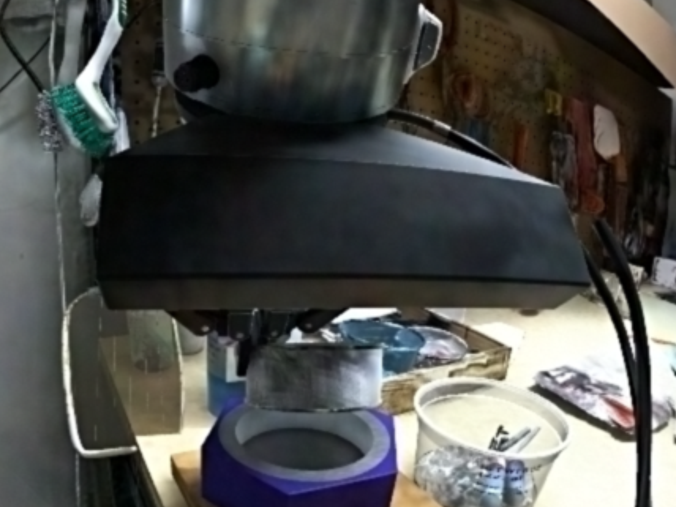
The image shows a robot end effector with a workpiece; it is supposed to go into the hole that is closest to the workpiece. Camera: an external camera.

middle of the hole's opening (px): (304, 431)
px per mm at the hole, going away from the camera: 0.8
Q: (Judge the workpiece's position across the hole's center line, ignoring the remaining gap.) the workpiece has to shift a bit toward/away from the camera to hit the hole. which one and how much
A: toward, 5 mm
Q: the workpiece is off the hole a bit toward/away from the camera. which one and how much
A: away, 5 mm
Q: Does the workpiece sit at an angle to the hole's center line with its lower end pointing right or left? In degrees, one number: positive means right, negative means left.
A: 4
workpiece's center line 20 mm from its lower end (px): (313, 369)
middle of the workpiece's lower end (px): (313, 402)
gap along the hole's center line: 18 mm
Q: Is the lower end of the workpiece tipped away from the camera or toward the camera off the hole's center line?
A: toward
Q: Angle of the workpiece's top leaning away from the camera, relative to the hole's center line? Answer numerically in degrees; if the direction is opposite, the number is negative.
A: 18
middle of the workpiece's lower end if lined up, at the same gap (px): (307, 405)
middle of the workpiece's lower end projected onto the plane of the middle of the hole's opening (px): (310, 428)
